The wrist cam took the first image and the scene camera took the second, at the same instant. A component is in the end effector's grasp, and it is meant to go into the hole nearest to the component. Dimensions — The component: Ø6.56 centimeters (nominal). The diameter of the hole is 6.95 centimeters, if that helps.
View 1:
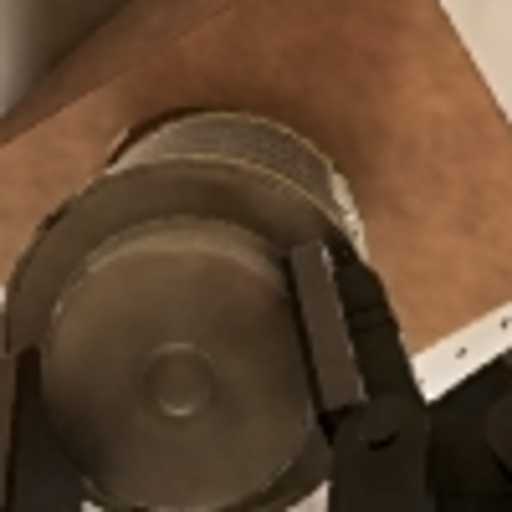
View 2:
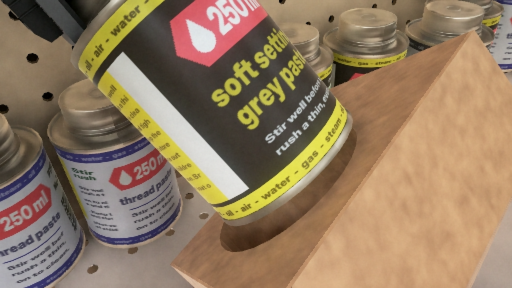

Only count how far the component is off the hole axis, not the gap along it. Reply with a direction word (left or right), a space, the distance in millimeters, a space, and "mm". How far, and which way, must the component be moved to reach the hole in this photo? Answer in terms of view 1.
left 5 mm

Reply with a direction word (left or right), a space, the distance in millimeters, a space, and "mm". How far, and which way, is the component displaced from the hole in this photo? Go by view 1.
right 5 mm

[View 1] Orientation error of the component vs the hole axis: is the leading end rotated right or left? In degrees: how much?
Left, 0.5 deg

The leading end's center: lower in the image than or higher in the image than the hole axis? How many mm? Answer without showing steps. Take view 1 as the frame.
Higher, 2 mm
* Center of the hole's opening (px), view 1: (208, 248)
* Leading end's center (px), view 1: (227, 247)
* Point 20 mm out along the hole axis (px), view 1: (199, 268)
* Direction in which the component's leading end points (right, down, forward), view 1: [0.04, -0.13, 0.99]
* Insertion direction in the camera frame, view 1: [0.04, -0.13, 0.99]
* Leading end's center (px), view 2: (284, 164)
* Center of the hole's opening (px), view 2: (284, 183)
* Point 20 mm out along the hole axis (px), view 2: (251, 147)
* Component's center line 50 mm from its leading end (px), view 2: (200, 69)
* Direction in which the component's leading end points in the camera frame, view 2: [0.65, 0.73, 0.21]
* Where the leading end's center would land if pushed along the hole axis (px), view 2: (293, 174)
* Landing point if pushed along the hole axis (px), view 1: (229, 243)
